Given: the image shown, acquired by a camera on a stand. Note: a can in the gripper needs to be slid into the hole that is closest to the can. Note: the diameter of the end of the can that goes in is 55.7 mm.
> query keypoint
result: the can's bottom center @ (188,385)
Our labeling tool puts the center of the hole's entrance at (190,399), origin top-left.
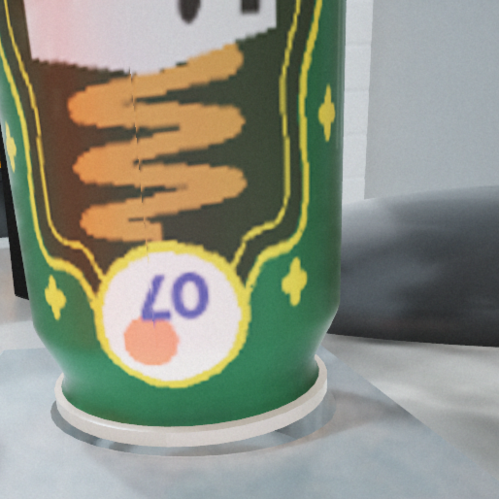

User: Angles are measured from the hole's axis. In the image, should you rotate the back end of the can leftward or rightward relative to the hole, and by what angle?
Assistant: Rightward, 2°
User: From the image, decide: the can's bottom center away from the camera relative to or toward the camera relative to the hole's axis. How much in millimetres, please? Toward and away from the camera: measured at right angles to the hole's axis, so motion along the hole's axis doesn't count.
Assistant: toward, 2.6 mm
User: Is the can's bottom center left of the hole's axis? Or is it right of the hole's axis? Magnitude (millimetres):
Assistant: left, 0.3 mm
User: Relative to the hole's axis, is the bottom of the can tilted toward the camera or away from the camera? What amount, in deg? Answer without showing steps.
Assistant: away, 5°
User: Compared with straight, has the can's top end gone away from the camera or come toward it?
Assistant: Toward
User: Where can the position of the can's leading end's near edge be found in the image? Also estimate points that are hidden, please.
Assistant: (190,448)
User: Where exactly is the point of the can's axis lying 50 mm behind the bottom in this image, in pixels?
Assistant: (168,114)
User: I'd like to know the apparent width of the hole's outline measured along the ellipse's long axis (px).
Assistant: 285 px
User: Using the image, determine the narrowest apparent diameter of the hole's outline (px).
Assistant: 94 px
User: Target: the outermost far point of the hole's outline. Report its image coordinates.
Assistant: (188,362)
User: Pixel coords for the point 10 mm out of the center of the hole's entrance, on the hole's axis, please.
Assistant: (188,352)
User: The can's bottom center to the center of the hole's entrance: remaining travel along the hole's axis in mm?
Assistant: 3.9 mm
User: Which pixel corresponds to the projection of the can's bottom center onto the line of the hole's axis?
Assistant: (189,381)
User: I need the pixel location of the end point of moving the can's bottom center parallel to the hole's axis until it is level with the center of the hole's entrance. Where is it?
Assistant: (188,403)
